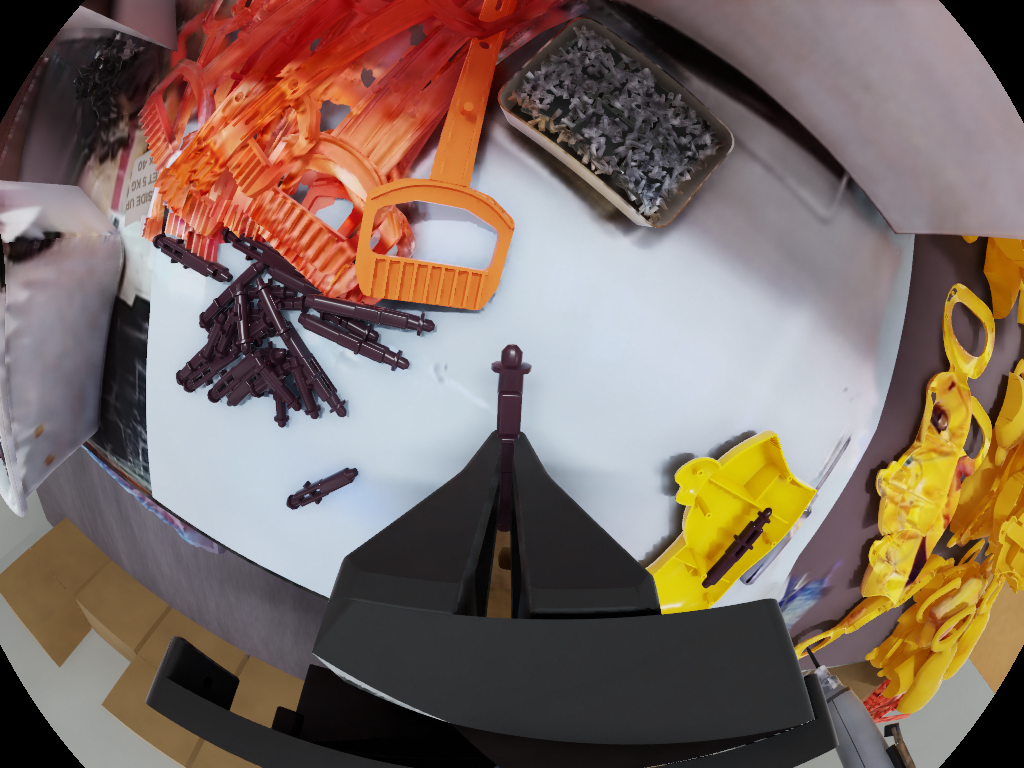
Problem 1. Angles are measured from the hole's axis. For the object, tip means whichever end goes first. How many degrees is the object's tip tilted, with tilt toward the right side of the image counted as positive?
5.5°
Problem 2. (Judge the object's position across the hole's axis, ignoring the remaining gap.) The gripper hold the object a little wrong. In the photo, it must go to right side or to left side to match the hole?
Right side
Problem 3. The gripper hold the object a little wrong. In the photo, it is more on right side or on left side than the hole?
Left side
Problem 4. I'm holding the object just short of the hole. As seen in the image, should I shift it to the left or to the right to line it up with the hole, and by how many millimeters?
To the right, 4.7 mm
